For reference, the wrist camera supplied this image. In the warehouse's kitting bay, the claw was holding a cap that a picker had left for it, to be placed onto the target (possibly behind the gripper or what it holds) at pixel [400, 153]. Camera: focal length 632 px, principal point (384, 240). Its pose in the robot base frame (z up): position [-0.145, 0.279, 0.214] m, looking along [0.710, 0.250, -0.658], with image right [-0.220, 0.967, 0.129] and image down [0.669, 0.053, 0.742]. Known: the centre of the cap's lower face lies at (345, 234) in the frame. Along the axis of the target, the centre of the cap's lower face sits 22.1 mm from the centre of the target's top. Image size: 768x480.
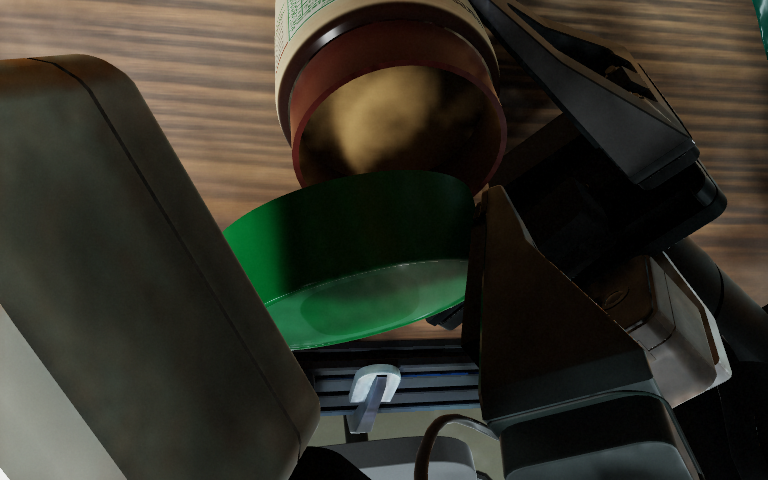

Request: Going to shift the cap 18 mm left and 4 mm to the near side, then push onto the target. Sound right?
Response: No. That move goes the wrong way. Tilt the cap's rear end 5.3° left and 21.9° to the near side, pivoting on its leading end. Move the cap 18 mm right and 4 mm to the near side. Then push it straight on.
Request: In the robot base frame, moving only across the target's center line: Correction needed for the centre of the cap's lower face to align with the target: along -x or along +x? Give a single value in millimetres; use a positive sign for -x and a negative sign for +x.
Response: 10
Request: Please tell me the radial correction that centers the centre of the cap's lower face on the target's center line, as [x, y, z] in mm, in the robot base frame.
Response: [-10.0, 15.7, 0.0]
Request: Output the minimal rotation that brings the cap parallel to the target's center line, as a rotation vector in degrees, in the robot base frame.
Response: [12, -19, 0]
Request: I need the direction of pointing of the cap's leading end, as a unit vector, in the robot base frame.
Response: [-0.32, -0.21, -0.92]
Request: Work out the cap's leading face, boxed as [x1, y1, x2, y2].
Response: [211, 169, 472, 282]
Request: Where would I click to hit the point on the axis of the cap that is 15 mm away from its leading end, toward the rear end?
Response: (359, 289)
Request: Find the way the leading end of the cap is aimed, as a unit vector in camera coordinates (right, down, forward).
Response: [-0.25, -0.91, 0.33]
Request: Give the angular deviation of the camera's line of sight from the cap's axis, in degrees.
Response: 69.5
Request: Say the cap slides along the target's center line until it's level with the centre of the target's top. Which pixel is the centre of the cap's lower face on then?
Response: (338, 176)
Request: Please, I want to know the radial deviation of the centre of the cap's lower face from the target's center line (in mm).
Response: 19
